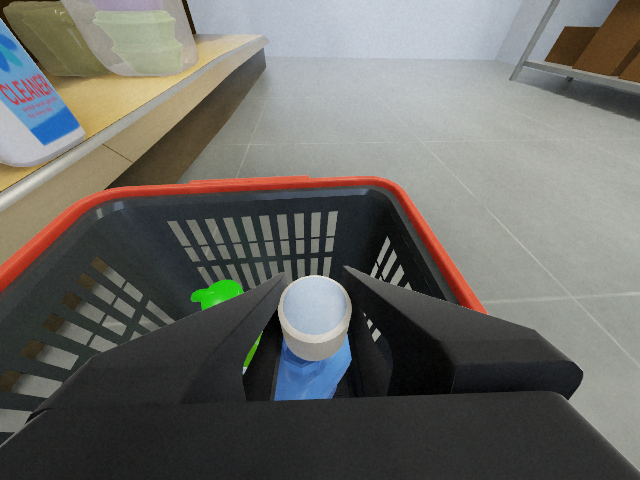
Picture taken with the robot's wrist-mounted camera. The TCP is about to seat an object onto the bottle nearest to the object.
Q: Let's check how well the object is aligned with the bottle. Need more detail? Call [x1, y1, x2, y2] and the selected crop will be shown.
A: [240, 250, 390, 400]
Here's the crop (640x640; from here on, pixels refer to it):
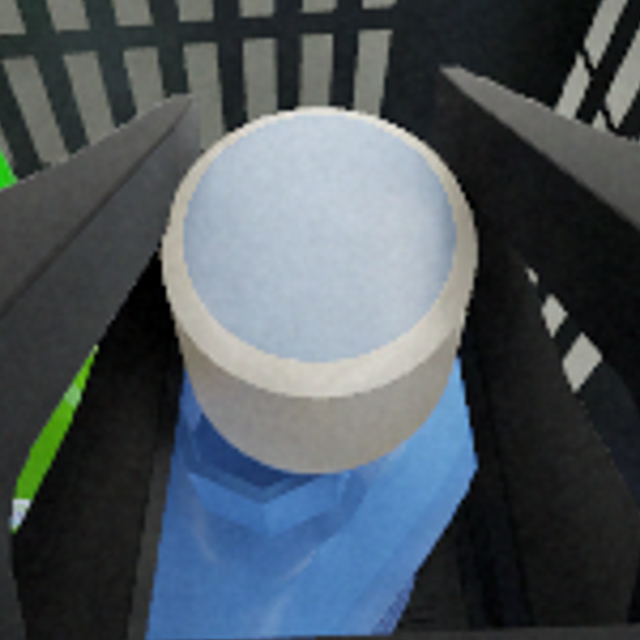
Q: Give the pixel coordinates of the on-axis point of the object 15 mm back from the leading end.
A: [319, 259]
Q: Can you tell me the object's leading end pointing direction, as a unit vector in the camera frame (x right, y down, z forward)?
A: [-0.01, 0.73, 0.68]
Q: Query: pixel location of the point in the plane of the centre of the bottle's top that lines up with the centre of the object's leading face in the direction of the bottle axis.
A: [321, 371]
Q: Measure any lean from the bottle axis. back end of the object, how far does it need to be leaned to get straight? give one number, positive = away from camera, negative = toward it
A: -4°
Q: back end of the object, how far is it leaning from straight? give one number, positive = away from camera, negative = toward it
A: +4°
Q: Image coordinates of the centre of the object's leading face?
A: [320, 327]
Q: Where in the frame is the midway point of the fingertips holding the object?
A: [317, 127]
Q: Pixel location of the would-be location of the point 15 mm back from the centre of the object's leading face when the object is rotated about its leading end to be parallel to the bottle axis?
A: [319, 270]
